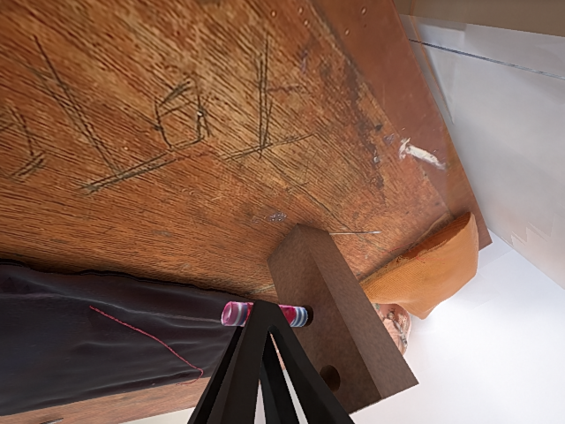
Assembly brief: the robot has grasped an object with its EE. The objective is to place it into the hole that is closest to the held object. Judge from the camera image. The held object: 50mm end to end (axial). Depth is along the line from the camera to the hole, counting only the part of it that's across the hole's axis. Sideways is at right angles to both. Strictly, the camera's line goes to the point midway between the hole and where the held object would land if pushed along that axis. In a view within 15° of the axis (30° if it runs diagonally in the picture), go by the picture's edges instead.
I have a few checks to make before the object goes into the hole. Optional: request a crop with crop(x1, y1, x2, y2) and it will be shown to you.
crop(220, 250, 330, 360)
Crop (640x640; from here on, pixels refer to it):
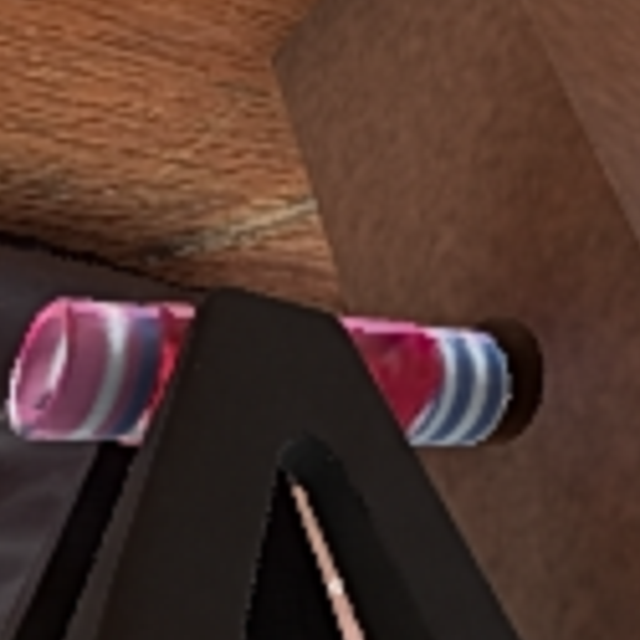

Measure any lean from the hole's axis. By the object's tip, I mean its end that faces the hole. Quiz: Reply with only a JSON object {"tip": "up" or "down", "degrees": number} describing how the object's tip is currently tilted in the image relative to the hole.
{"tip": "down", "degrees": 3.3}

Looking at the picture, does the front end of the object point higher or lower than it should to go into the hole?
lower

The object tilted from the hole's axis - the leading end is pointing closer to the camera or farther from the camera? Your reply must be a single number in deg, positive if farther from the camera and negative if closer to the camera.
-1.8

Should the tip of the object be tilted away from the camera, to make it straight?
Yes

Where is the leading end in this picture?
(472, 386)

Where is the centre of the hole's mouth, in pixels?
(496, 379)

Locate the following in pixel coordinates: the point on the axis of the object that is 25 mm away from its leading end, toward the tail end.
(276, 378)

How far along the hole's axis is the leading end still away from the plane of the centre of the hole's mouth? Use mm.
3.3 mm

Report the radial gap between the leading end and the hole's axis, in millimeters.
0.7
